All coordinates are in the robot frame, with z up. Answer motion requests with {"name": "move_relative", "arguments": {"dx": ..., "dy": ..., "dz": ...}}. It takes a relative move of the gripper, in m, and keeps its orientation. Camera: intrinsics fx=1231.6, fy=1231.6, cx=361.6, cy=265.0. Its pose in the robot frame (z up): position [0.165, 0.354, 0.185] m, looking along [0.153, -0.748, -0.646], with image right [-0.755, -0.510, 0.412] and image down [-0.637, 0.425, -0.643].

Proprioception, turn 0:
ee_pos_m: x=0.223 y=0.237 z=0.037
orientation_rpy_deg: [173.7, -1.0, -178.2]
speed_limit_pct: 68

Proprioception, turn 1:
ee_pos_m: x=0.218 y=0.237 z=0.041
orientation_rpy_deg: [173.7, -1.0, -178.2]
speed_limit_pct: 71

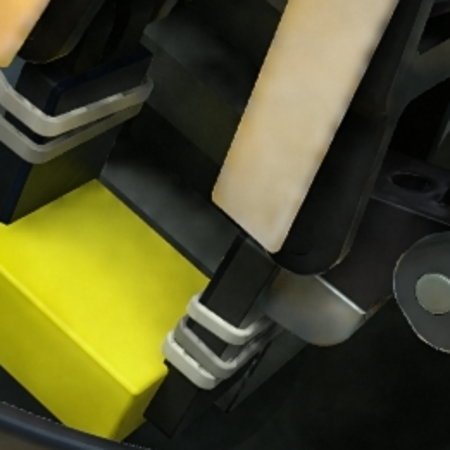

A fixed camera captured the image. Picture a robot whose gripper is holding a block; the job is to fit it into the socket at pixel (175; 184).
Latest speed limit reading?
71%
